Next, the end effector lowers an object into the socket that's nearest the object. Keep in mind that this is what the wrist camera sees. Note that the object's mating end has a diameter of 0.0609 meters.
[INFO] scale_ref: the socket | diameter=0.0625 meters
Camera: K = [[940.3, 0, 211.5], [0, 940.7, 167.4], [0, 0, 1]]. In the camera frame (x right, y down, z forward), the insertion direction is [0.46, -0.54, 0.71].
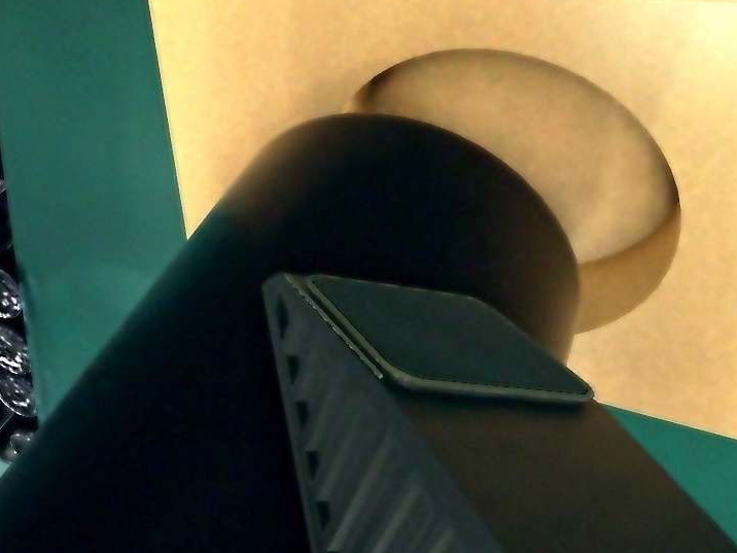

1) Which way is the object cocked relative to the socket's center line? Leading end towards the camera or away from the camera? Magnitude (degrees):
0 degrees
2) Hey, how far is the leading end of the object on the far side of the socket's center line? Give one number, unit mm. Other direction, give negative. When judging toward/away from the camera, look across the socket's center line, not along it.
4.9
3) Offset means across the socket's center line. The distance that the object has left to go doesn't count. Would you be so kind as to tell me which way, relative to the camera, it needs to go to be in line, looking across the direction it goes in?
Toward the camera
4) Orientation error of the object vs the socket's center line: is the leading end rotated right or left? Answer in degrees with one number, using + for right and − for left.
0
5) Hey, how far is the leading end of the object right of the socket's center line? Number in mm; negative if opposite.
-9.9
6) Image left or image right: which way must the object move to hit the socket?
Image right
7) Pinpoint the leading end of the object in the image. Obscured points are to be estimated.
(395, 263)
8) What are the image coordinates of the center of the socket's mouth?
(488, 205)
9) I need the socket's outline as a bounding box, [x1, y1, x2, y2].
[325, 48, 681, 337]
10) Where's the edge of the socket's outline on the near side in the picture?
(560, 66)
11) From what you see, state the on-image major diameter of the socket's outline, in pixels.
365
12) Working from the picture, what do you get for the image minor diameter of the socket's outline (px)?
278
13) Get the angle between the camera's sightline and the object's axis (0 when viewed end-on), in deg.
44
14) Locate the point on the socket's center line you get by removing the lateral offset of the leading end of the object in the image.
(458, 270)
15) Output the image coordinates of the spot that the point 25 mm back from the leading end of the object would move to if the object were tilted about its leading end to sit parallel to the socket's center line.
(342, 362)
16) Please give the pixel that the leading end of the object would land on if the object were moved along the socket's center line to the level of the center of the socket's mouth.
(428, 200)
